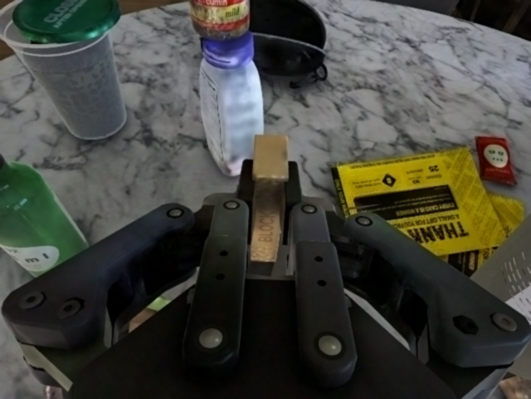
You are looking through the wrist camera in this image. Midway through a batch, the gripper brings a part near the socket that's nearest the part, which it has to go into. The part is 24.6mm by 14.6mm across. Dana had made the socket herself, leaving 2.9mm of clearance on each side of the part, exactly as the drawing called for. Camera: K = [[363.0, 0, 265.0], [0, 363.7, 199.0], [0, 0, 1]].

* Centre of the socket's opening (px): [261, 256]
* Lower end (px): [263, 243]
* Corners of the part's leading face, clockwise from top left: [252, 224], [276, 225], [276, 262], [250, 261]
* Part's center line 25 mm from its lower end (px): [265, 220]
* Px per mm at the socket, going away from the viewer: 1.3
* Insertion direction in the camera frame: [-0.05, 0.59, 0.81]
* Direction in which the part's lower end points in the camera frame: [-0.04, 0.59, 0.81]
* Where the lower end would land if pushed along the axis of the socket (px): [260, 274]
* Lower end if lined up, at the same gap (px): [263, 222]
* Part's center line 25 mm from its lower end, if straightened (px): [265, 219]
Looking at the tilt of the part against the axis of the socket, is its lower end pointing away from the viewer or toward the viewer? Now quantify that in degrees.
0°
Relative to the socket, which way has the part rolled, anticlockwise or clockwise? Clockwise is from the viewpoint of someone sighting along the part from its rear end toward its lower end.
Anticlockwise
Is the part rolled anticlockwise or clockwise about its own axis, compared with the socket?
Anticlockwise
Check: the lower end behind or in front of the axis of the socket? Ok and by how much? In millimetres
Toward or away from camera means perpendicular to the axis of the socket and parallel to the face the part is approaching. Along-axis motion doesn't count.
14 mm in front
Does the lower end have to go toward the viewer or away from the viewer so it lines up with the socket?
Away
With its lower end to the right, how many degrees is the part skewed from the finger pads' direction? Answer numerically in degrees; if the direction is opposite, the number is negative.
0
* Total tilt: 0°
